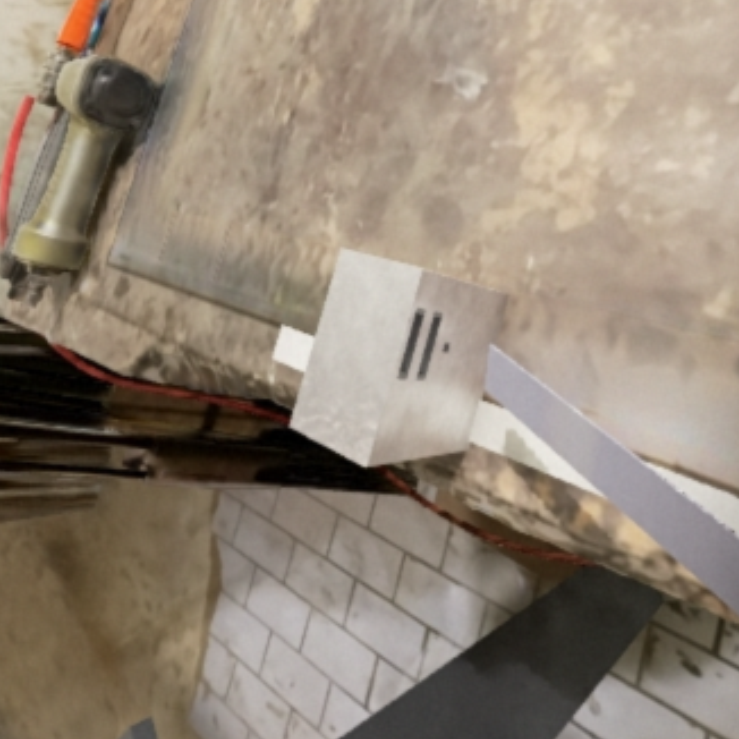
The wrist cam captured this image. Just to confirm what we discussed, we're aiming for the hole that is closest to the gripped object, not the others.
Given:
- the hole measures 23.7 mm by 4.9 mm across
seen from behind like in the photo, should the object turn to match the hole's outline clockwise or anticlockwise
clockwise
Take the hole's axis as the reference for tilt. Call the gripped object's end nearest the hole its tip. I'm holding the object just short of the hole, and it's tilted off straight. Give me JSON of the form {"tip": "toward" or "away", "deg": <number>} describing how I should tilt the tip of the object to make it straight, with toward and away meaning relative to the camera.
{"tip": "toward", "deg": 13}
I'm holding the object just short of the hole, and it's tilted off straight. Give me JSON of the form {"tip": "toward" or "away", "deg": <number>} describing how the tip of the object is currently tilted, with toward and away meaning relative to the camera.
{"tip": "away", "deg": 13}
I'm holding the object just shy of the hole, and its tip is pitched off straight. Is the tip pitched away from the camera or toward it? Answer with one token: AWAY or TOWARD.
AWAY
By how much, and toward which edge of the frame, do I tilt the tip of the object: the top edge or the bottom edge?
15° toward the bottom edge
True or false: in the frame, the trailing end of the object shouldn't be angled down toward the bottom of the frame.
True
